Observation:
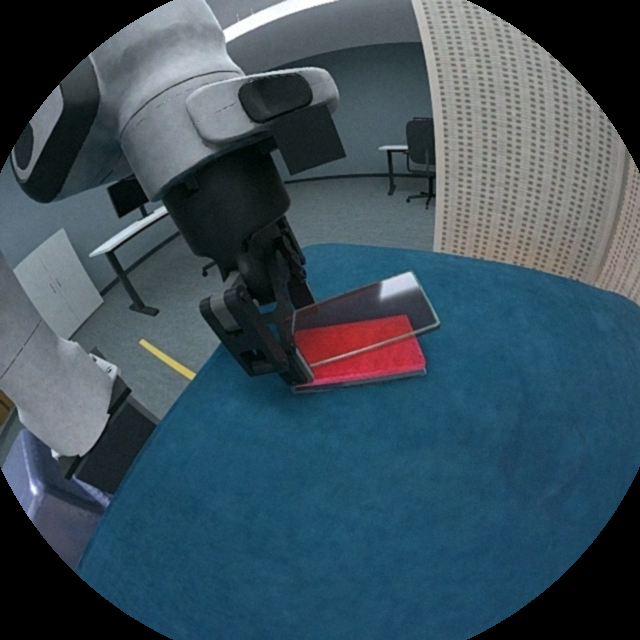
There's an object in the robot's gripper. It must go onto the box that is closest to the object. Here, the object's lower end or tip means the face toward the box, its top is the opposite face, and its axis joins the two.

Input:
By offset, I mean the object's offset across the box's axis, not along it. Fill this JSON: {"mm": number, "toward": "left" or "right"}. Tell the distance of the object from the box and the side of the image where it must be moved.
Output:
{"mm": 3.3, "toward": "left"}
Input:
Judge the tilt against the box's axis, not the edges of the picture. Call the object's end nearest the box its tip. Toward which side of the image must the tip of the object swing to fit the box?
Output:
Left
